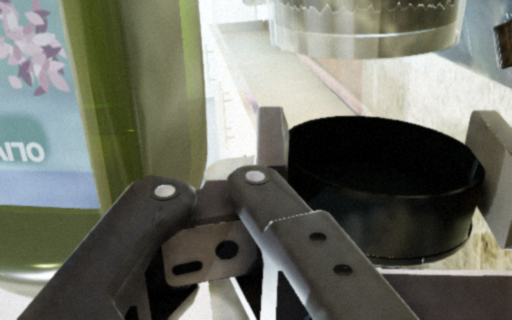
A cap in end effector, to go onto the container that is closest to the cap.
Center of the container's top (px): [362, 39]
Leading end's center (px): [379, 150]
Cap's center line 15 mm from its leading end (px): [372, 199]
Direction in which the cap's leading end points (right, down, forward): [0.05, -0.91, -0.42]
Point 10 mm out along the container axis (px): [362, 76]
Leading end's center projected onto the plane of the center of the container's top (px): [382, 44]
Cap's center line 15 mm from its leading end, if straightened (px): [378, 200]

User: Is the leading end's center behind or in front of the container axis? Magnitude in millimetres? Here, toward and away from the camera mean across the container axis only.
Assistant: In front, 7 mm

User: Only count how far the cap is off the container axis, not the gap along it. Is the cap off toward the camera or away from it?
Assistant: toward

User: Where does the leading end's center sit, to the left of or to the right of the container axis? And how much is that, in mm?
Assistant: Right, 5 mm

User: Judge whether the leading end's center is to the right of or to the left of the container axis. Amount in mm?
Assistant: Right, 5 mm

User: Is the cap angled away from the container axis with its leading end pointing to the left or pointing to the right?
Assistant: Right

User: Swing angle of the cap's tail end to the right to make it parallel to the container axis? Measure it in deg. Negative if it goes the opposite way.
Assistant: 7

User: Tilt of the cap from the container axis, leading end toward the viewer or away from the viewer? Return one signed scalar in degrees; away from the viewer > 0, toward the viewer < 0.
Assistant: -1
